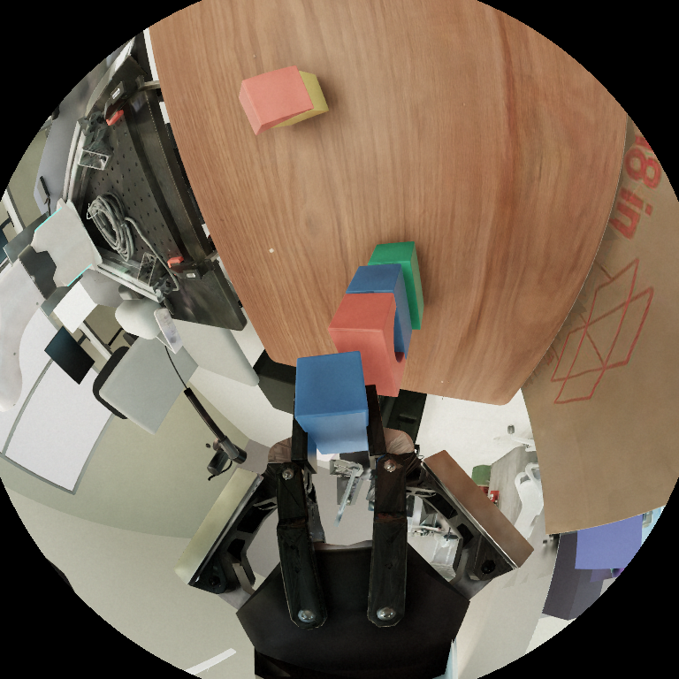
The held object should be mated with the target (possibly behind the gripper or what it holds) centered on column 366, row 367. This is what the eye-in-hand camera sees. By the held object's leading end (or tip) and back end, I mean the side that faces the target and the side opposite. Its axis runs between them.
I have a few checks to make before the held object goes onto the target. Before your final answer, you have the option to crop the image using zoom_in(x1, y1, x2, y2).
zoom_in(240, 280, 430, 470)
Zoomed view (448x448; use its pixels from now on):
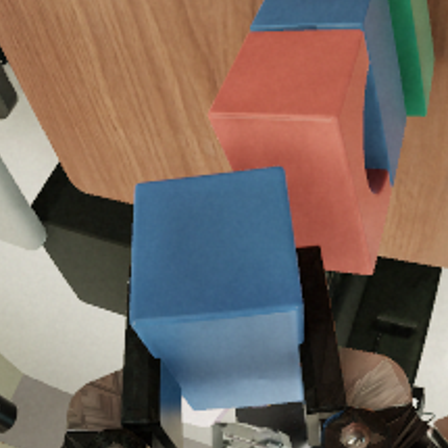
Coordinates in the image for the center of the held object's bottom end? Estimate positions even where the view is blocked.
(227, 249)
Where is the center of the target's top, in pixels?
(299, 206)
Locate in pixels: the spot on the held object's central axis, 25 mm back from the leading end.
(234, 352)
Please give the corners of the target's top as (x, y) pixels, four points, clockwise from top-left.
(203, 113), (337, 118), (374, 277), (272, 264)
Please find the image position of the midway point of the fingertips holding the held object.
(229, 277)
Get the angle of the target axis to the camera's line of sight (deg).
57 degrees
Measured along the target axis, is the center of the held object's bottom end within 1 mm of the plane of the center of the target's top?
No
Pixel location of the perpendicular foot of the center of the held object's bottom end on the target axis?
(280, 262)
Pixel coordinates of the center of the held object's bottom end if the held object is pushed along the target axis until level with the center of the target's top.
(249, 195)
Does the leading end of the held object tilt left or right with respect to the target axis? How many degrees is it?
Left, 23 degrees
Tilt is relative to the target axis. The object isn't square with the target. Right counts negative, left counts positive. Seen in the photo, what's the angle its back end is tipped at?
-23°
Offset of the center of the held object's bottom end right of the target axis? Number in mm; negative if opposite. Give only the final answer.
-12.1
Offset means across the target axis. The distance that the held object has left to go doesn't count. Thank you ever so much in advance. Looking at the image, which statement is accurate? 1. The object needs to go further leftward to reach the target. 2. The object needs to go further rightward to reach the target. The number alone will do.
2
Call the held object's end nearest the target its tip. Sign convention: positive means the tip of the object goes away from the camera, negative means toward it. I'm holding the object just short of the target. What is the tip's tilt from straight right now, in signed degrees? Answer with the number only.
4
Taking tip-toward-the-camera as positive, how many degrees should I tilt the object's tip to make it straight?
4 degrees
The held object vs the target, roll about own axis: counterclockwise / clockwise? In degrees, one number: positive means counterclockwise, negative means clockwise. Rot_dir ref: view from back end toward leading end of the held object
-11
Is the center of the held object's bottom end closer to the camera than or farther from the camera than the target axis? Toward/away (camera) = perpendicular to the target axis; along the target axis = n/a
Farther
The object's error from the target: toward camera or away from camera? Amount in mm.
Away from camera, 3.1 mm.
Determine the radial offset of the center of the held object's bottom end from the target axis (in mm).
12.5 mm
